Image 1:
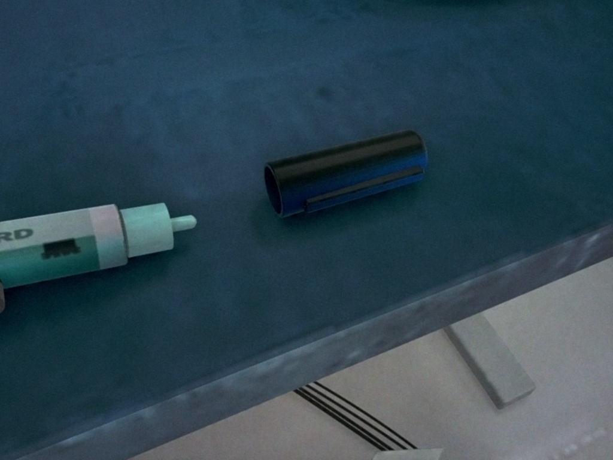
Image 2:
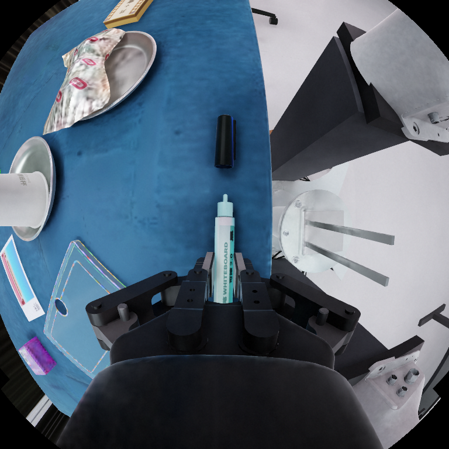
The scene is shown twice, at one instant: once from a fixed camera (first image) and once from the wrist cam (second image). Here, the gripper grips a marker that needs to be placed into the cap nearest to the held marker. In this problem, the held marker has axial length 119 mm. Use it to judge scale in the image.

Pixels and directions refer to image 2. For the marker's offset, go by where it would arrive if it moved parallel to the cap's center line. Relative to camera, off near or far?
Far
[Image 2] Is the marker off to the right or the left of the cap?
It's off to the right.
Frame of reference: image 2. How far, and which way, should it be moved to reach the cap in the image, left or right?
1.7 mm left
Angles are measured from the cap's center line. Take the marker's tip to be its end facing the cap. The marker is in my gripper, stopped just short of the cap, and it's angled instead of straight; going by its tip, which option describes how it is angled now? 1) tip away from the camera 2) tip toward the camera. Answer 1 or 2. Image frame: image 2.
1
